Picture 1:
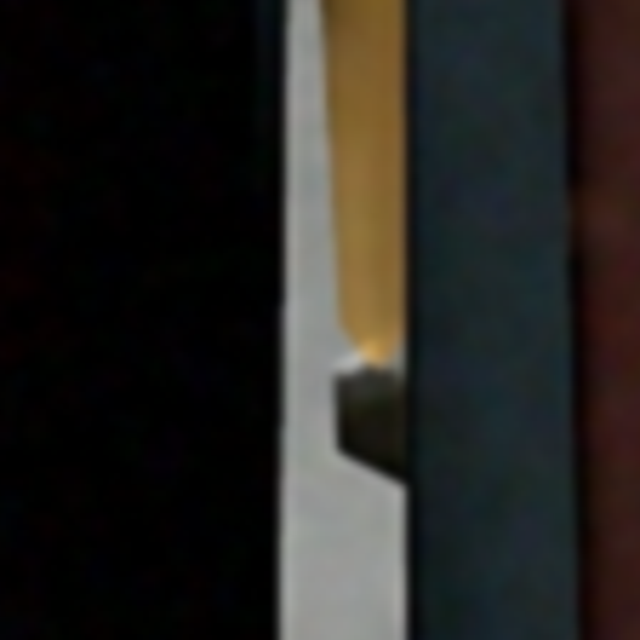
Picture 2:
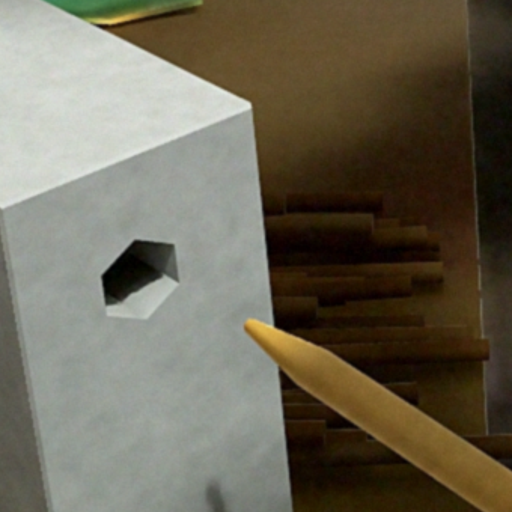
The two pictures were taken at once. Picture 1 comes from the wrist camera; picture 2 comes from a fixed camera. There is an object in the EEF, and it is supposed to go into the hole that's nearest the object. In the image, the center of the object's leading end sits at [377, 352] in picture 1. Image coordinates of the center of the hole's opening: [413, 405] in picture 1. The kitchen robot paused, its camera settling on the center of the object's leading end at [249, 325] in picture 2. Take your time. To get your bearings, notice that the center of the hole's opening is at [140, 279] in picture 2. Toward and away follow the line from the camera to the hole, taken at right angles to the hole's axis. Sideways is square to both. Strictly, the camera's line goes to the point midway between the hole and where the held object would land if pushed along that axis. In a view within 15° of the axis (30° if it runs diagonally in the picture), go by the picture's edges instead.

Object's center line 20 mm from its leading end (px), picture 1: [374, 230]
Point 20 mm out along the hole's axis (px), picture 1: [423, 324]
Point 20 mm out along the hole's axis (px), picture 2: [264, 357]
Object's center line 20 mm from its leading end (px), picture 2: [391, 420]
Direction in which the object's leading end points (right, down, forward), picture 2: [-0.67, -0.38, 0.63]
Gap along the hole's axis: 15 mm
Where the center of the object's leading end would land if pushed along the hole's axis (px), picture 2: [159, 269]
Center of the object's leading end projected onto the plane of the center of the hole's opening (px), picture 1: [372, 410]
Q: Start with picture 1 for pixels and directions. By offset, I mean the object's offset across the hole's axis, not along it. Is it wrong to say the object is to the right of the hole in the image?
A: Yes
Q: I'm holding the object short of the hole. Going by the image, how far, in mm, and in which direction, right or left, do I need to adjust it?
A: 2 mm, right
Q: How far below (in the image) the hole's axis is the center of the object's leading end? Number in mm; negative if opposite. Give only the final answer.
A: 0
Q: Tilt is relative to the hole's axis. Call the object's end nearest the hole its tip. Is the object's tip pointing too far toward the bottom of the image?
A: Yes
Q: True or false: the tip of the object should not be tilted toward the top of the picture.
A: False
